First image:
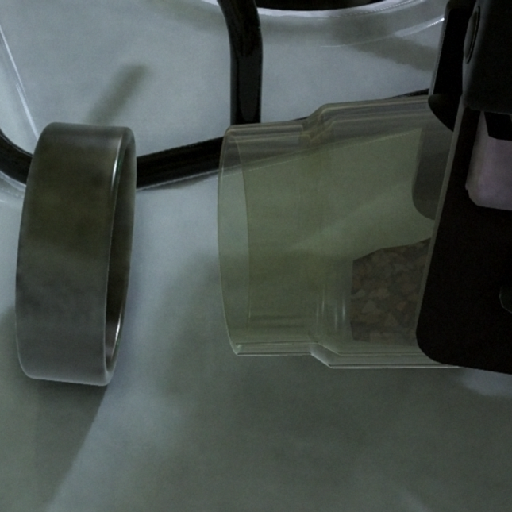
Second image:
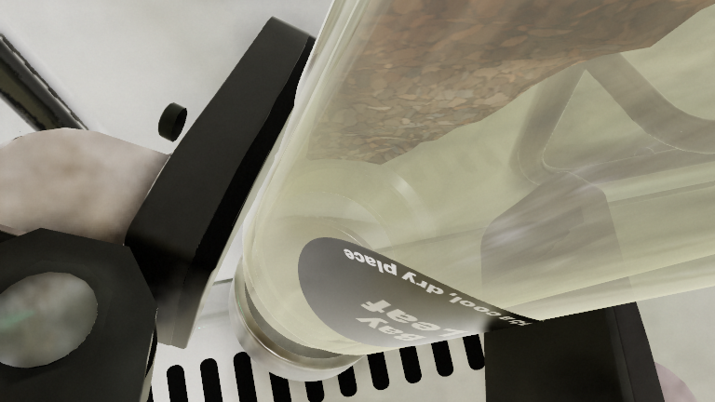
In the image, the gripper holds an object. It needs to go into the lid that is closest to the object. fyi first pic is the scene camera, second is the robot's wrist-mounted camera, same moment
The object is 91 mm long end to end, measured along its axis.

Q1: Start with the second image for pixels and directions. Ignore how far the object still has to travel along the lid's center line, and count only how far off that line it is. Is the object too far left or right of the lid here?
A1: left
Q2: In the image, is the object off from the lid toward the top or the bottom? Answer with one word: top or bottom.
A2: bottom
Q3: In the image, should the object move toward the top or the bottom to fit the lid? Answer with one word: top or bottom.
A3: top
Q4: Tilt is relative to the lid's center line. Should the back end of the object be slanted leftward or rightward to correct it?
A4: It should be slanted leftward.
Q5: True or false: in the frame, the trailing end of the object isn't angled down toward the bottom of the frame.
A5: False
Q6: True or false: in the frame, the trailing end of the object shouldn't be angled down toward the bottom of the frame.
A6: True
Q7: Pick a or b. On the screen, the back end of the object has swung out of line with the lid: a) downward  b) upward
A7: a
